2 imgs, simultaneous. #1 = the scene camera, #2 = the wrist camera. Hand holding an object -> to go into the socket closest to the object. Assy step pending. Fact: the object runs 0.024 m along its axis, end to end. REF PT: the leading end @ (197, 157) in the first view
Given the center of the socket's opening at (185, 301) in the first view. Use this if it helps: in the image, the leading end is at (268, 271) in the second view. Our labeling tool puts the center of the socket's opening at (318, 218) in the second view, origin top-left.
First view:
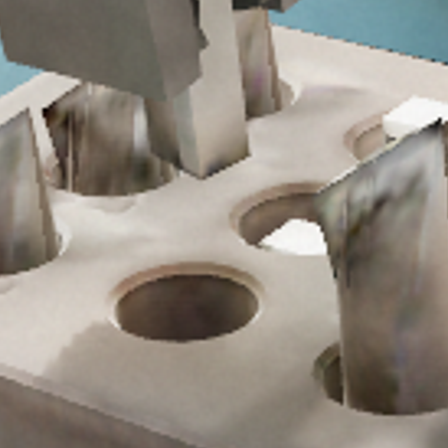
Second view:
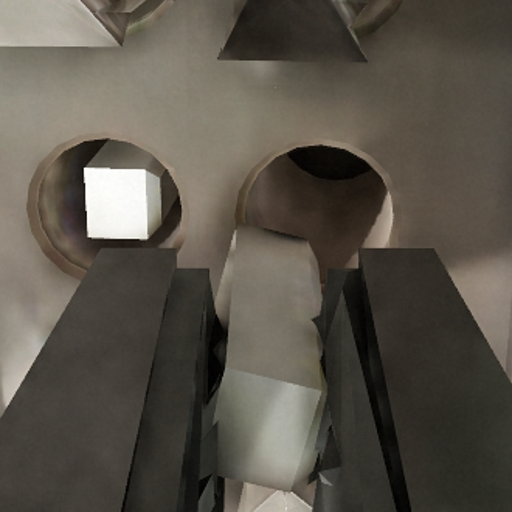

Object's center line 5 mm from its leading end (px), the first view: (190, 105)
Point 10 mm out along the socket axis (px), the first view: (175, 193)
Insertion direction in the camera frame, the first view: [0.16, 0.91, 0.38]
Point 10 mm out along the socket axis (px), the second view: (309, 265)
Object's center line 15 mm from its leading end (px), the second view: (267, 362)
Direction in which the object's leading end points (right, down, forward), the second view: [-0.02, -0.29, 0.96]
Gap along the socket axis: 12 mm
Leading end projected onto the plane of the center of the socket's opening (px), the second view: (283, 213)
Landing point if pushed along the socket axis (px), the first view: (208, 288)
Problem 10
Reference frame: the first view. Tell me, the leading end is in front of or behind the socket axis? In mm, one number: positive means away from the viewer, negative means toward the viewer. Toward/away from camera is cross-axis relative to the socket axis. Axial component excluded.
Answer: 2
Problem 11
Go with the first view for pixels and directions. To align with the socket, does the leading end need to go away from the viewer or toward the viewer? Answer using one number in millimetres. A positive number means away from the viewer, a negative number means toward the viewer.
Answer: -2
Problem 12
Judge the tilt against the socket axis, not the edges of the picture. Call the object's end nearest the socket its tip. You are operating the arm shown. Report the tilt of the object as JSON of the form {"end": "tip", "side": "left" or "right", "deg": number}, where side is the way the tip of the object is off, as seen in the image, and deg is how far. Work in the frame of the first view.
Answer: {"end": "tip", "side": "right", "deg": 2.2}
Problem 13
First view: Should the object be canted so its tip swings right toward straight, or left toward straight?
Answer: Left
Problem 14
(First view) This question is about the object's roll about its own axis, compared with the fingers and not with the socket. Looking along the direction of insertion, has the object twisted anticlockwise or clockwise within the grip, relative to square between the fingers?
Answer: clockwise
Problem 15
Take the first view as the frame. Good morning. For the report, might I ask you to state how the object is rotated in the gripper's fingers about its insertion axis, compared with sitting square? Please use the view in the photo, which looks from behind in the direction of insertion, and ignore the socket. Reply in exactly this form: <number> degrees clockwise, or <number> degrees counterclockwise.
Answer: 15.0 degrees clockwise
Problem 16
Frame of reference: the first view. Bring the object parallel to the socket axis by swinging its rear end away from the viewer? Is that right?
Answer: Yes
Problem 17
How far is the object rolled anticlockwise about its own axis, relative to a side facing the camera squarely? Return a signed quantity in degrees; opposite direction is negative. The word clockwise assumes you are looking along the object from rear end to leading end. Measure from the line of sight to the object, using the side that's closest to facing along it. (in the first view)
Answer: 34.9
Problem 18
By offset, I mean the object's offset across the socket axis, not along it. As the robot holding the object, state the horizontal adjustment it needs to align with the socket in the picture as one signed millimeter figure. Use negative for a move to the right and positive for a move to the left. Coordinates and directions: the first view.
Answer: +2 mm
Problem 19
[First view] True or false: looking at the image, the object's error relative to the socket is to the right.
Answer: True
